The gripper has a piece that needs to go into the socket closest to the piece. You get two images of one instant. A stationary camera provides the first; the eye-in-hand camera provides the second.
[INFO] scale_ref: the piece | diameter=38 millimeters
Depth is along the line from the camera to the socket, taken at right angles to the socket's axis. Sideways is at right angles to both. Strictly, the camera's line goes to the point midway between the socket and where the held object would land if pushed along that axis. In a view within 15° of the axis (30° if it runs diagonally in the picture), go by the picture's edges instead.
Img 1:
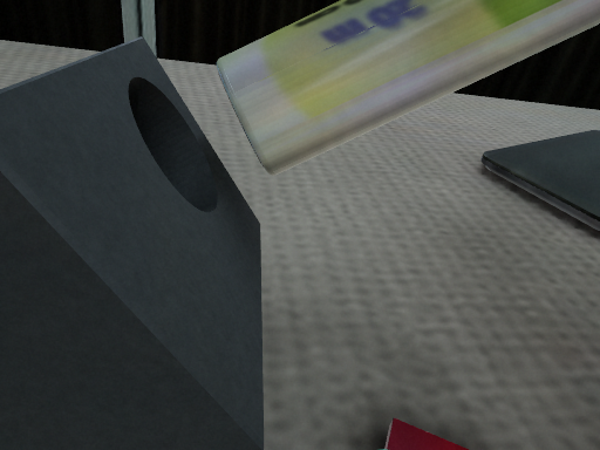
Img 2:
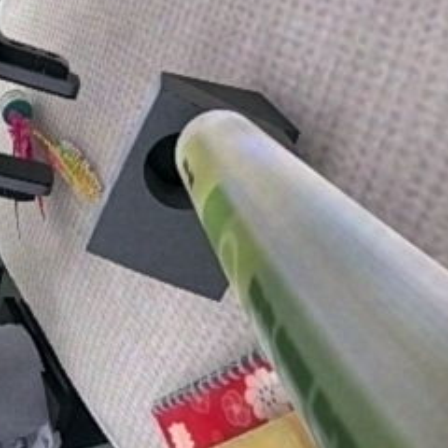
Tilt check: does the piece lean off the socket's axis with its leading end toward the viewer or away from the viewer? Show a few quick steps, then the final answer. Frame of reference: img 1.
If it were straight, the piece would be seen about 81° from end-on
It's seen about 87° from end-on
Its back end leans 87 - 81 = 6° away from the viewer, so its leading end points toward the viewer
Answer: toward

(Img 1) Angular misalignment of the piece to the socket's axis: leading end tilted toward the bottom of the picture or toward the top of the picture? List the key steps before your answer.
Leading end at [242, 121]
50 mm back along its center line: [391, 51]
If it were straight, that would be at [393, 43]
The difference has a component of 6.6 px toward the bottom of the picture
At about 3.5 px/mm, that's 6.6 / 3.5 = 1.9 mm
Its back end leans asin(1.9 / 50) = 2° that way, so its leading end points toward the top of the picture
Answer: up

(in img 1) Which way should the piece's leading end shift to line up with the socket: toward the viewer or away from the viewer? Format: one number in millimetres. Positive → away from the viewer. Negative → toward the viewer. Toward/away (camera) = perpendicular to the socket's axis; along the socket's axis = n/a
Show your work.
Img 1: leading end at [242, 121], socket at [178, 146]
Img 2: leading end at [218, 152], socket at [184, 172]
Let g be the gap along the axis, d the offset away from img 1's camera, and s the offset downward in img 1
s ≈ 2.2 mm
In img 1 it looks 20.7 mm out along the axis: 0.95 g + 0.31 d = 20.7
In img 2 it looks -6.7 mm out along the axis: 0.35 g - 0.68 d + 0.65 s = -6.7
Solving: g = 15.3 mm, d = 19.8 mm
Answer: -19.8
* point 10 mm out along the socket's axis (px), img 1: [210, 129]
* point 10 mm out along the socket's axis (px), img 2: [185, 179]
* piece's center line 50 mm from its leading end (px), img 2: [247, 189]
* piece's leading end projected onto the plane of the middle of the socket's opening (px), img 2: [215, 142]
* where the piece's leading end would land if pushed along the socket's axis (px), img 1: [200, 144]
